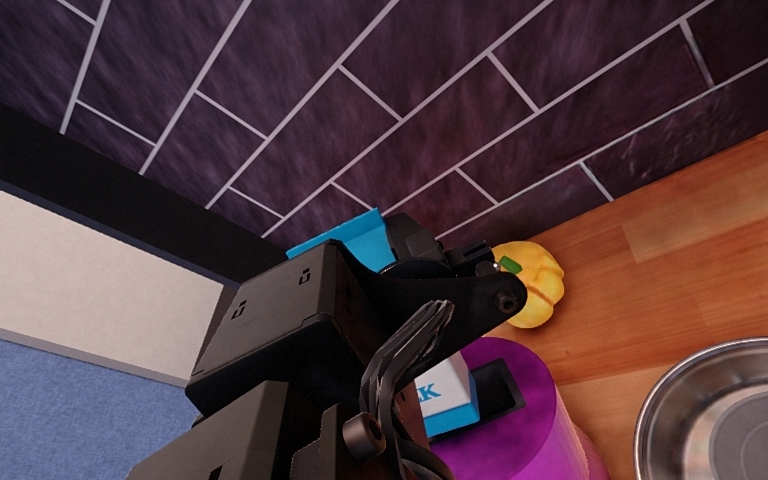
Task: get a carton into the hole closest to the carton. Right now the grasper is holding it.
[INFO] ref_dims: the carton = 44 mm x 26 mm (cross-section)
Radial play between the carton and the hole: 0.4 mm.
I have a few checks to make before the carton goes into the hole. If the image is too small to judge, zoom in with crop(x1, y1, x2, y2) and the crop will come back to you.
crop(260, 140, 600, 480)
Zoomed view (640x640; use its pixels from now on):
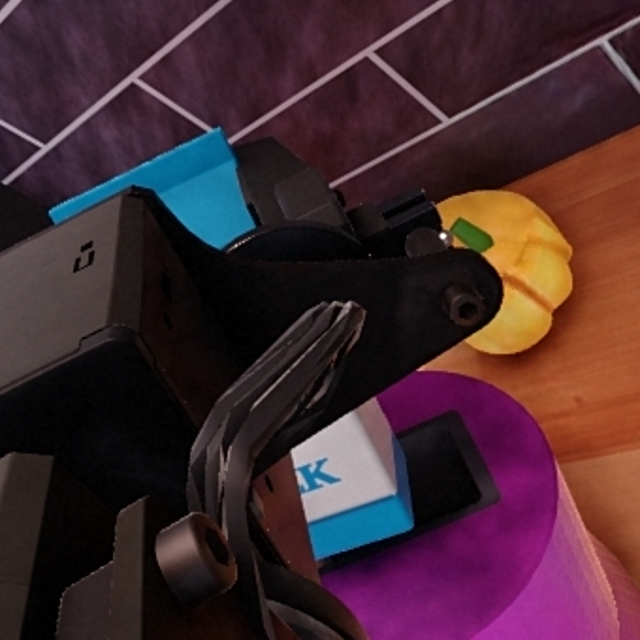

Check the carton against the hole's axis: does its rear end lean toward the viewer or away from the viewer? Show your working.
If it were straight, the carton would be seen about 45° from end-on
It's seen about 55° from end-on
Its rear end leans 55 - 45 = 10° away from the viewer, so its leading end points toward the viewer
Answer: away

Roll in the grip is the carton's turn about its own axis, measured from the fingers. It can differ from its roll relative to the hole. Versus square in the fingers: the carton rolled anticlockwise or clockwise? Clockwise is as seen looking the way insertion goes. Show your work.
Across its leading end, its midline runs from (241, 547) to (411, 491)
Square in the fingers, that would run from (240, 557) to (409, 482)
So it's rolled about 9° clockwise
Answer: clockwise

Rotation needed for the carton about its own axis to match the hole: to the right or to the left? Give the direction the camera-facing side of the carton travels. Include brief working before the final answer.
Across its leading end, its midline runs from (241, 547) to (411, 491)
Matched to the hole, that would run from (240, 555) to (409, 483)
So it's rolled about 7° to the left
Answer: right

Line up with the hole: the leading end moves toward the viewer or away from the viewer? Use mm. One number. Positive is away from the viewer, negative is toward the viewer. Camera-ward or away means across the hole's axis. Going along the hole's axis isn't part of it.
3.1

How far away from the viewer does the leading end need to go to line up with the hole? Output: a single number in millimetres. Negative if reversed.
3.1
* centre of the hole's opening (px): (377, 492)
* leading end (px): (324, 520)
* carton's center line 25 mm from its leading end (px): (276, 434)
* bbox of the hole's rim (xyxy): [287, 419, 483, 574]
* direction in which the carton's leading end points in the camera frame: [0.46, 0.87, 0.18]
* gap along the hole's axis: 5.0 mm
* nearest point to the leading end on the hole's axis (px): (369, 478)
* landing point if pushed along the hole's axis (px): (332, 534)
